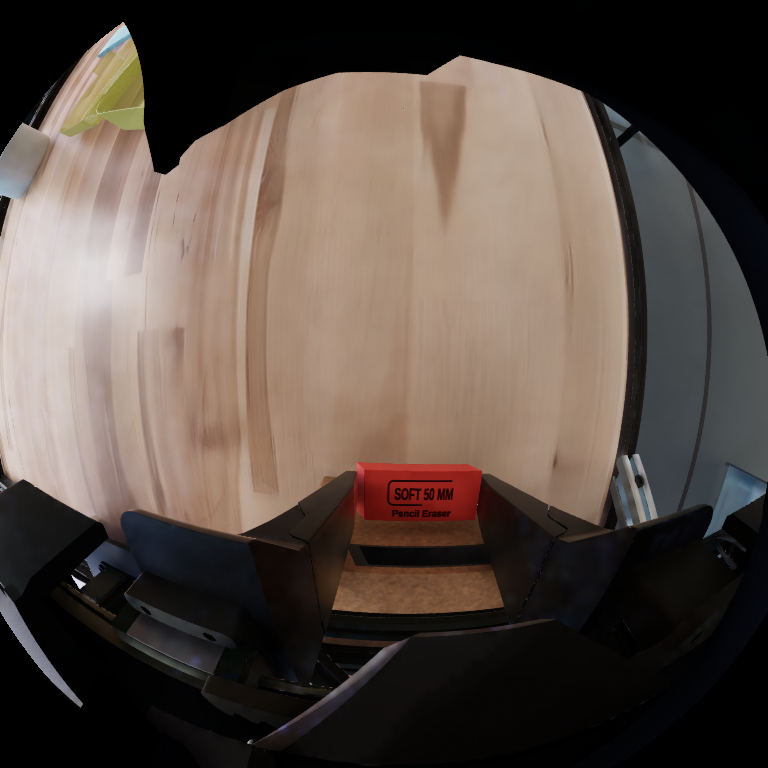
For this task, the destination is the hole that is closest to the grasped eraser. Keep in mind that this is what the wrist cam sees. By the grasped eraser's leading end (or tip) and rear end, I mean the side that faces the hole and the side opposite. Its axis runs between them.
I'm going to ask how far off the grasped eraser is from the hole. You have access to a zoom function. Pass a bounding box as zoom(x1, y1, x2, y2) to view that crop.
zoom(280, 320, 580, 620)
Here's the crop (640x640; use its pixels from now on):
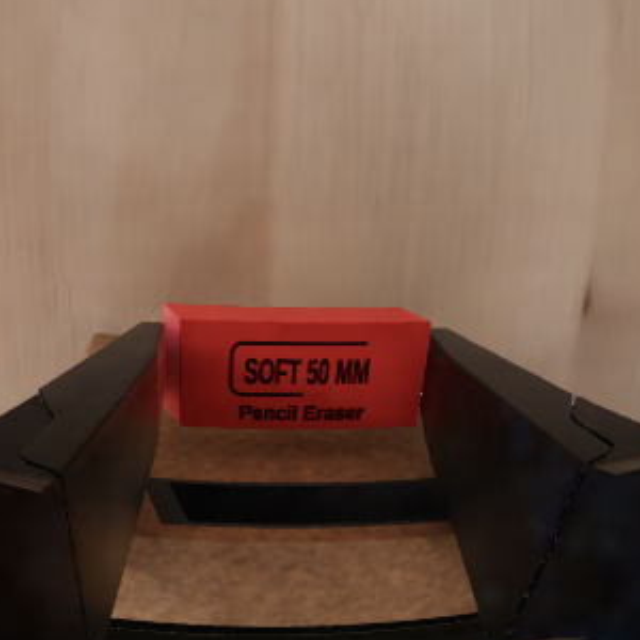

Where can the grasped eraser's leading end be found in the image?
[288, 419]

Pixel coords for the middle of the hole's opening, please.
[313, 504]

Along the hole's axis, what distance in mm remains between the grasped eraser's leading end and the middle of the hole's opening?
9 mm

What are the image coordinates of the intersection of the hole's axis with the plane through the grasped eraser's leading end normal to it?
[318, 462]

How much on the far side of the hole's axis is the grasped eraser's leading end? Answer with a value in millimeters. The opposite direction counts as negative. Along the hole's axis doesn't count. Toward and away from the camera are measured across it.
13

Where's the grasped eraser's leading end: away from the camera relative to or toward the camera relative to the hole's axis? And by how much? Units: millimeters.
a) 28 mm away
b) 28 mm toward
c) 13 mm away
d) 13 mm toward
c
